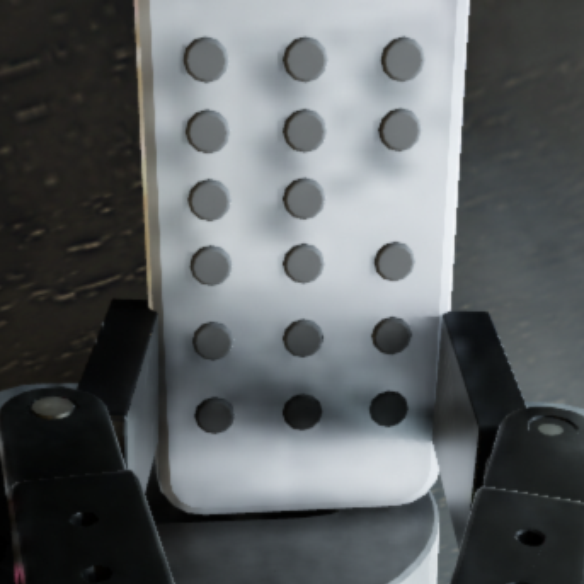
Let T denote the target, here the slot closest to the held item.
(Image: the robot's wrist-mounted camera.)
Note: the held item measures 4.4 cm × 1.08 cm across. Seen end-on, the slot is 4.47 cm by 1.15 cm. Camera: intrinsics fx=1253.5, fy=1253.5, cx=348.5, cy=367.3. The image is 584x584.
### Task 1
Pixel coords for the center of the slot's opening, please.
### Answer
[198, 505]
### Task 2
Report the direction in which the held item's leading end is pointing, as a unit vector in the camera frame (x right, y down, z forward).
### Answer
[-0.02, 0.91, 0.42]
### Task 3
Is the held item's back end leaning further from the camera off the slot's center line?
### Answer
no
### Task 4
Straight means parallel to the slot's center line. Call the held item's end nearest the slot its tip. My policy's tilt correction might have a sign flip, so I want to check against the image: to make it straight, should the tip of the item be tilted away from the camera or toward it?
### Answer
The tip should be tilted toward the camera.
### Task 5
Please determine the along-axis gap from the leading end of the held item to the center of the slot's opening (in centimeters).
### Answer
0.09 cm
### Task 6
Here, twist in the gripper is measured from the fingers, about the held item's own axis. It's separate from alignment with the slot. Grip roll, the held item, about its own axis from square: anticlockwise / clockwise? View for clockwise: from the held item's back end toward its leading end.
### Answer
anticlockwise
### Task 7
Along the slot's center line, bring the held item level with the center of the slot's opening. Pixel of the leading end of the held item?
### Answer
[298, 504]
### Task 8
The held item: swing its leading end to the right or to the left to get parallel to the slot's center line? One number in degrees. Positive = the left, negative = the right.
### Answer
0.2
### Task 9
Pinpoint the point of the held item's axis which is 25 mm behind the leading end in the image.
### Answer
[299, 355]
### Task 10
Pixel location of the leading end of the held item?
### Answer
[298, 498]
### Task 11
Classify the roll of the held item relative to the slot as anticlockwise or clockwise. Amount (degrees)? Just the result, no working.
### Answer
anticlockwise, 0.3°
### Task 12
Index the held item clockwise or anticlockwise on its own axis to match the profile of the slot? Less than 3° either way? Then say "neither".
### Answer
neither
